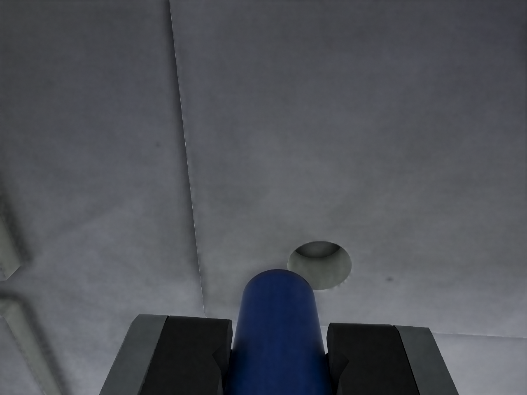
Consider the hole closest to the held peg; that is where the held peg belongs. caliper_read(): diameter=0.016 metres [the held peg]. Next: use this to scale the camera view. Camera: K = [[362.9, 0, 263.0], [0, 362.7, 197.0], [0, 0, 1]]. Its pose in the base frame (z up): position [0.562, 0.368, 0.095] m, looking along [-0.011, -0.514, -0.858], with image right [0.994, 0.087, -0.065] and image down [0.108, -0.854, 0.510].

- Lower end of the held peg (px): [278, 301]
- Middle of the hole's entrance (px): [319, 266]
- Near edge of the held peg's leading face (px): [276, 267]
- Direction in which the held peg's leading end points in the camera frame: [0.04, -0.27, 0.96]
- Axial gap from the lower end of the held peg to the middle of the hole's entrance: 17.7 mm
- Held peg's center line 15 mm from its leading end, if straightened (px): [275, 363]
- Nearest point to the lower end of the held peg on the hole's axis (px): [324, 319]

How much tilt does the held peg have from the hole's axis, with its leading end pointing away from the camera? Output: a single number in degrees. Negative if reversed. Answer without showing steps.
+15.1

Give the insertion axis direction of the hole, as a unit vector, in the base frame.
[0.00, 0.00, -1.00]

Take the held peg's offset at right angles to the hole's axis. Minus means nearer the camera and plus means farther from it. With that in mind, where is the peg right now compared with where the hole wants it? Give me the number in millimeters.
-5.9 mm

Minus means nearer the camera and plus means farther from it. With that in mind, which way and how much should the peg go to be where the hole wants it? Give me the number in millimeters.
+5.9 mm

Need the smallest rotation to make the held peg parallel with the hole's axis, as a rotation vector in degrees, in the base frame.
[15, 0, 0]

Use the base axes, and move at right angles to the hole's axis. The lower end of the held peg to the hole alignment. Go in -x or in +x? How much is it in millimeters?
10.9 mm +x

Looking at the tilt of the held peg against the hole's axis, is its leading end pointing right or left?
Left

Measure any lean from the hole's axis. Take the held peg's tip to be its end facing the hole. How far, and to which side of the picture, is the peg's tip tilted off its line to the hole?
2.5° to the left

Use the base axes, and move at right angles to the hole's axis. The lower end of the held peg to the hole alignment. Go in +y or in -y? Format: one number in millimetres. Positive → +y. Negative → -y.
-4.1
